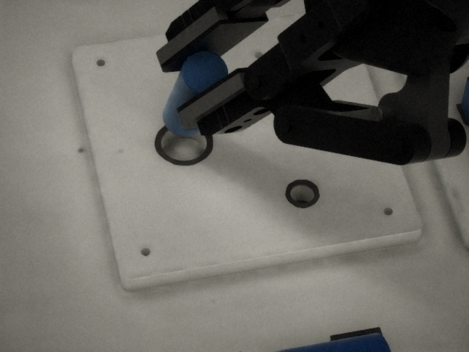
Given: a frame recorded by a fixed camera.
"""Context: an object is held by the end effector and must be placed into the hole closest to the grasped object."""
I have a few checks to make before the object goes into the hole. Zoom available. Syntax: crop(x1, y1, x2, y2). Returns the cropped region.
crop(20, 0, 310, 290)
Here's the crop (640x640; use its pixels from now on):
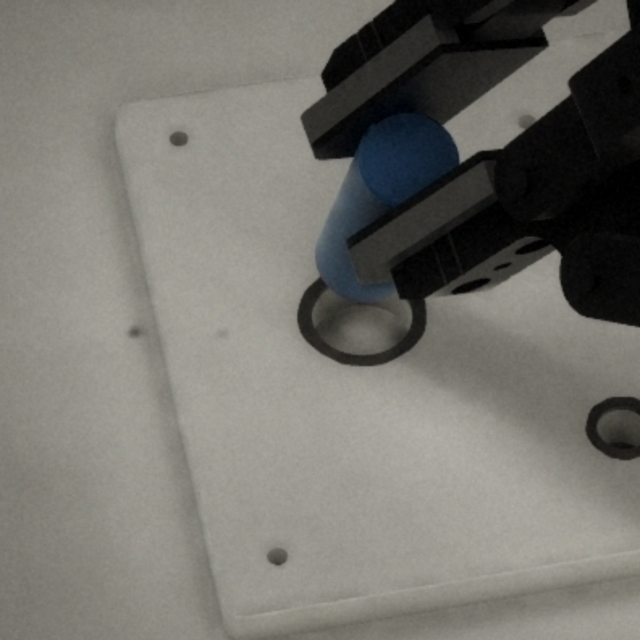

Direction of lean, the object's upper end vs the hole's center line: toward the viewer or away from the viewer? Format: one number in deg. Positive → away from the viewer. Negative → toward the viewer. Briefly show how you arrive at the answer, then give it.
Leading end at (361, 257)
30 mm back along its center line: (390, 200)
If it were straight, that would be at (364, 139)
The difference has a component of 51.1 px toward the viewer
At about 4.8 px/mm, that's 51.1 / 4.8 = 10.6 mm
Its upper end leans asin(10.6 / 30) = 21° that way, so its leading end points away from the viewer
Answer: -21

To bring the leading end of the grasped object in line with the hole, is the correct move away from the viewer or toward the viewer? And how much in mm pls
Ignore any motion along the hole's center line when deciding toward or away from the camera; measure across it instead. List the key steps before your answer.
Leading end at (361, 257), hole at (362, 315)
Gap along the axis ≈ 15.7 mm
Pushed straight in, it lands at (360, 315)
Its miss has a component of 0.7 px toward the viewer
Scale that way ≈ 4.65 px/mm
Offset = 0.7 / 4.65 = 0.2 mm
Answer: away, 0.2 mm

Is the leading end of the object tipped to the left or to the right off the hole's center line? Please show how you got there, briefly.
Leading end at (361, 257)
30 mm back along its center line: (390, 200)
If it were straight, that would be at (364, 139)
The difference has a component of 27.0 px to the right
At about 6.27 px/mm, that's 27.0 / 6.27 = 4.3 mm
Its upper end leans asin(4.3 / 30) = 8° that way, so its leading end points to the left
Answer: left

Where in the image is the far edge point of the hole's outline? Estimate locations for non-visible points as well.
(362, 275)

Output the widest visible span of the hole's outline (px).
101 px

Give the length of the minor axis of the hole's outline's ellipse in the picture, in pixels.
79 px

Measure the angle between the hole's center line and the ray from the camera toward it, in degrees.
38 deg

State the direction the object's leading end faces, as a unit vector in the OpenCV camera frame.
[-0.18, 0.27, 0.95]

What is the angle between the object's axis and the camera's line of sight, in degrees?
20 deg

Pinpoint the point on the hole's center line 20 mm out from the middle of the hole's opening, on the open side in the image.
(363, 240)

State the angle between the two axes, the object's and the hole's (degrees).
23 deg

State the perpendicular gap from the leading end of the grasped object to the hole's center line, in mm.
0.3 mm
